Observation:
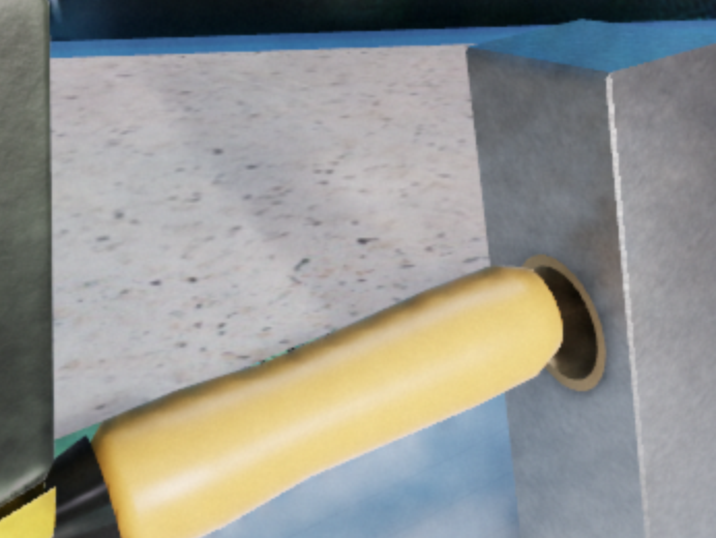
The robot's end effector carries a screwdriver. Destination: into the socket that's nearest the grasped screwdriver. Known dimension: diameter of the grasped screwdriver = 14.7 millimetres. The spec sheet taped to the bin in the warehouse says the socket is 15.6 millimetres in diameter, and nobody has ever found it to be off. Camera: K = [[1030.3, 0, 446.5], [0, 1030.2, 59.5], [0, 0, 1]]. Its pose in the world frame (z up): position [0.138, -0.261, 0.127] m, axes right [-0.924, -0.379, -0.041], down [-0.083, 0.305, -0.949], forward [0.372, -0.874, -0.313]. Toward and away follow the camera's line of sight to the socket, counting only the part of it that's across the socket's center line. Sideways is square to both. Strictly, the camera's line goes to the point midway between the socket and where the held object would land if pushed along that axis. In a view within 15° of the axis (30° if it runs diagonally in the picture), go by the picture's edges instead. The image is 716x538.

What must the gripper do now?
Swing the screwdriver's rear end 3 degrees nearer to the camera, pivoting on its leading end. Move the screwdriver 2.6 mm toward the bottom of the picture and 6.2 mm further from the camera. Then push it straight in.

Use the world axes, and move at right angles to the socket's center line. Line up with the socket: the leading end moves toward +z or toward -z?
-z

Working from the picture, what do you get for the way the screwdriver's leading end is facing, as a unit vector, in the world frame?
[-0.59, -0.81, 0.05]

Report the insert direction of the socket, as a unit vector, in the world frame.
[-0.57, -0.82, 0.00]

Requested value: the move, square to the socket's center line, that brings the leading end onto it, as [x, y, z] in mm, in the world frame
[2.7, -1.8, -5.9]

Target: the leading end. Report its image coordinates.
(541, 307)

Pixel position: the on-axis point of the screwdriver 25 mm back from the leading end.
(366, 383)

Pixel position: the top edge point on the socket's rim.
(535, 267)

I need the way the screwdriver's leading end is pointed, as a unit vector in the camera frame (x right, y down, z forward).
[0.85, -0.24, 0.47]

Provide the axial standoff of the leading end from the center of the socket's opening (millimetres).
5.3 mm

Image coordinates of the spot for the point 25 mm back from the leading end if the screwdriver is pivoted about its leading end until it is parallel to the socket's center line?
(368, 378)

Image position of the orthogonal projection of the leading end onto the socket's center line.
(526, 336)

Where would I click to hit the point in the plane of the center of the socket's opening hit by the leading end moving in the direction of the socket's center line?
(574, 293)
